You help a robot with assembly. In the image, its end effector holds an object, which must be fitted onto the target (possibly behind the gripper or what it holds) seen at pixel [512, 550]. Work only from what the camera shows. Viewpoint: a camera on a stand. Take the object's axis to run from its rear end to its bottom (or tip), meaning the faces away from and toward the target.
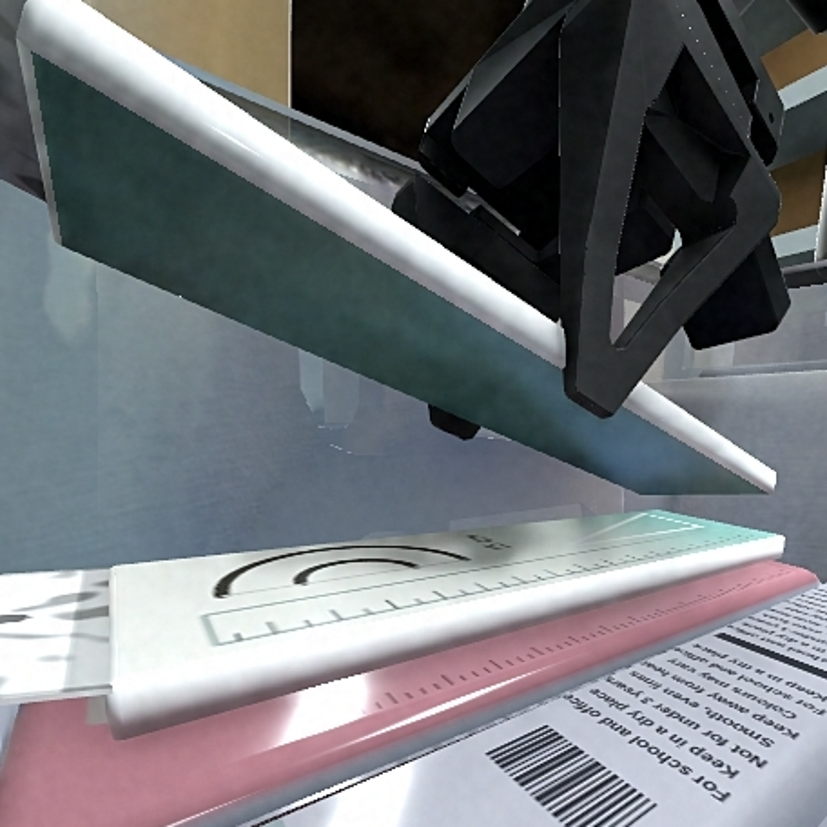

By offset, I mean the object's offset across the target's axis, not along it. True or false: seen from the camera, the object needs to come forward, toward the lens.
True
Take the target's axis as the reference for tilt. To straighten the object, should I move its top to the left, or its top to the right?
Top to the left
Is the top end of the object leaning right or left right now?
Right
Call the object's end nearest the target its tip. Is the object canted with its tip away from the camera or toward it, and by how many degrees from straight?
Tip toward the camera, 17.5°
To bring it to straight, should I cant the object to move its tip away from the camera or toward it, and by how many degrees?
Tip away from the camera, 17.5°
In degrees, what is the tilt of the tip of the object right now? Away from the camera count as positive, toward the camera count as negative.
-17.5°
